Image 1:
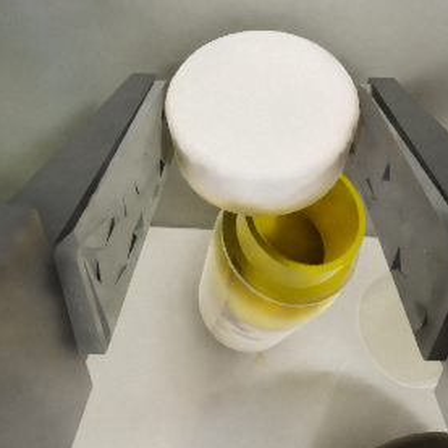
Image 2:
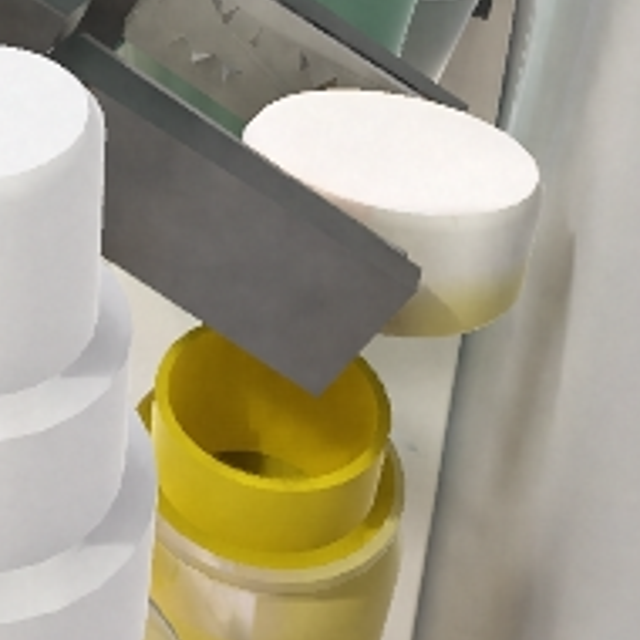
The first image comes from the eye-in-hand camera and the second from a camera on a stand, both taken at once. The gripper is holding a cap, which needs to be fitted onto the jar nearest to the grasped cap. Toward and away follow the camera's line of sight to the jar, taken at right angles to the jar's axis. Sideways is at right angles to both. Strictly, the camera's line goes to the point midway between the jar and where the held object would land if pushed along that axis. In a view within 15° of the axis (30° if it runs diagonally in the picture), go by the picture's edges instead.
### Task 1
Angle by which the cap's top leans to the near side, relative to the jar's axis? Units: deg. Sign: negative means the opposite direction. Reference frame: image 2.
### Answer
-10

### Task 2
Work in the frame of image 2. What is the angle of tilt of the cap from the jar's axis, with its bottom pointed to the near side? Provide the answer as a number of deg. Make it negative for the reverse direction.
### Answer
+10

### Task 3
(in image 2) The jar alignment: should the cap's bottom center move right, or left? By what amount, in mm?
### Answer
8 mm left

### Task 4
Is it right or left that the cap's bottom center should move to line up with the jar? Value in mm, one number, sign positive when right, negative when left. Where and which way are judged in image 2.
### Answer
-8

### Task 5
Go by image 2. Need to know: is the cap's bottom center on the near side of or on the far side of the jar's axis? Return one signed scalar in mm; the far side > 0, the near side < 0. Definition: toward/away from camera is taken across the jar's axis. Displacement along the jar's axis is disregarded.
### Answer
+11

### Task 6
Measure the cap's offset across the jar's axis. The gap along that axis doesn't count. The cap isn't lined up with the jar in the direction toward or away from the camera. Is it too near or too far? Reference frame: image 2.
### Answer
Too far

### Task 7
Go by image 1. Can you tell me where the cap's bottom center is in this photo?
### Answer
[261, 140]

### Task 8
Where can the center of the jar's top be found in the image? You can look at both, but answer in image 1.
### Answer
[305, 208]

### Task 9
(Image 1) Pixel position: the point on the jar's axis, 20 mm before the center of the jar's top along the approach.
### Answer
[338, 157]

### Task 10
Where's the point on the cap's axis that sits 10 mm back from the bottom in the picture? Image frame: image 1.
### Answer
[262, 106]

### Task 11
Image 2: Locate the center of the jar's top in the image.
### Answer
[271, 396]

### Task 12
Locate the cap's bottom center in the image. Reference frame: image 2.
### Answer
[368, 257]

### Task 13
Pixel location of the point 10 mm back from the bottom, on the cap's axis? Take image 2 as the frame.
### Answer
[385, 178]

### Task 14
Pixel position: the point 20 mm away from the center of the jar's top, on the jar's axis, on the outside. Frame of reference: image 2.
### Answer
[291, 261]

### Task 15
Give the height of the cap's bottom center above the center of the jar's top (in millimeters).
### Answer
13

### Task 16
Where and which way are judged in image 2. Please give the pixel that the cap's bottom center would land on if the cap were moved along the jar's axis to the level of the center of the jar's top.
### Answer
[351, 342]

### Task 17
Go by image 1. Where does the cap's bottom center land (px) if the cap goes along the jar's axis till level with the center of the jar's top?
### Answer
[249, 174]
